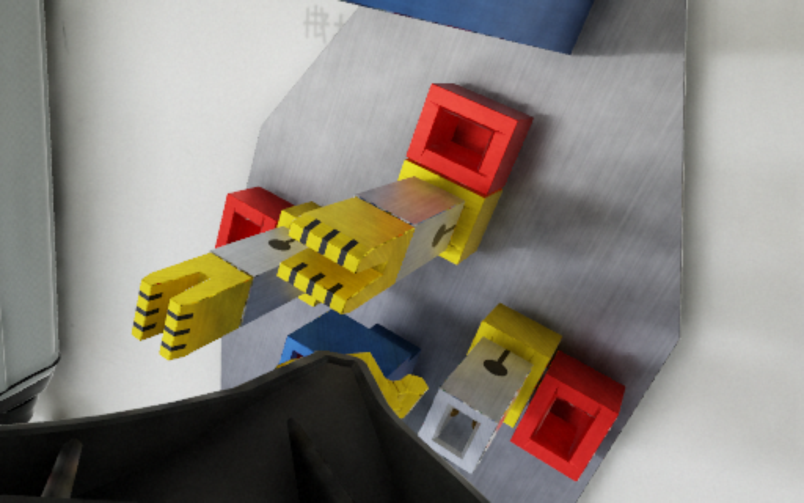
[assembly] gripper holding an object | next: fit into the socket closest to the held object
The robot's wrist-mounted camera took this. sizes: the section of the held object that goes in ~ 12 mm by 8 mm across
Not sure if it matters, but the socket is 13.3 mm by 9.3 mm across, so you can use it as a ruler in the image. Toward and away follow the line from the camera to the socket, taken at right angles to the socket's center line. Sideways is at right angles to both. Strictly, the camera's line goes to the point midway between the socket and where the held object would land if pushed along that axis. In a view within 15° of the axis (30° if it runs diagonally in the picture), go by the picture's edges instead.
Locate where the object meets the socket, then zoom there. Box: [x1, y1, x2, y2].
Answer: [290, 260, 520, 490]
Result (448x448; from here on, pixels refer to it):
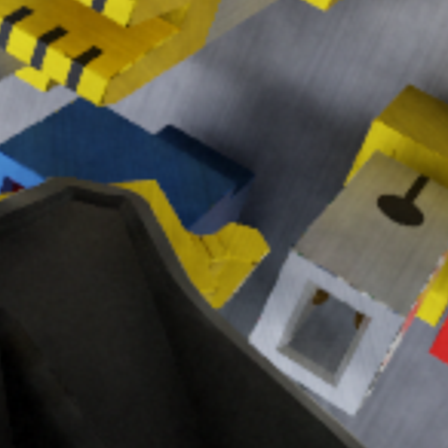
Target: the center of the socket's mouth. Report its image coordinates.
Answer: (322, 334)
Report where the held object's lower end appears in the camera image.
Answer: (245, 262)
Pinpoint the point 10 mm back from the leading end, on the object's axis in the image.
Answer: (199, 270)
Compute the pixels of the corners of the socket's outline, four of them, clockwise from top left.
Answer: (310, 283), (367, 318), (334, 384), (278, 348)
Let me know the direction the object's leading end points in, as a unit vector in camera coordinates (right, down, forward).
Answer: [0.73, 0.04, 0.69]
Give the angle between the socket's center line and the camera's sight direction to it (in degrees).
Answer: 37°
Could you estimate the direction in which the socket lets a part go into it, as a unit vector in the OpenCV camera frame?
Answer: [0.44, -0.24, 0.87]
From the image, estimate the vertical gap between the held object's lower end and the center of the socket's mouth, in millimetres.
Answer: 3 mm
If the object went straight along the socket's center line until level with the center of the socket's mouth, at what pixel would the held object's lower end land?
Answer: (254, 252)
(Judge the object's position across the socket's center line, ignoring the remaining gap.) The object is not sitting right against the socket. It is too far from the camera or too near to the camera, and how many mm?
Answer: Too near to the camera, by 3 mm.
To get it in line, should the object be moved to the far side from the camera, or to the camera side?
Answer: To the far side from the camera, 3 mm.
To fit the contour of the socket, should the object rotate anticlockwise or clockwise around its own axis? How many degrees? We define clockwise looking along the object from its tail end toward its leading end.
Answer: anticlockwise, 13°
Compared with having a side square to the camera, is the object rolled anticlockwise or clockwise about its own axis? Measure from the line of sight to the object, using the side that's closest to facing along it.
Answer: anticlockwise
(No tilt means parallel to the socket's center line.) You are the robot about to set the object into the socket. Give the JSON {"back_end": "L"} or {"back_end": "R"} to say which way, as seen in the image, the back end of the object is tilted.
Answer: {"back_end": "L"}
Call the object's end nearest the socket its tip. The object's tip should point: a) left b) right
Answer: a
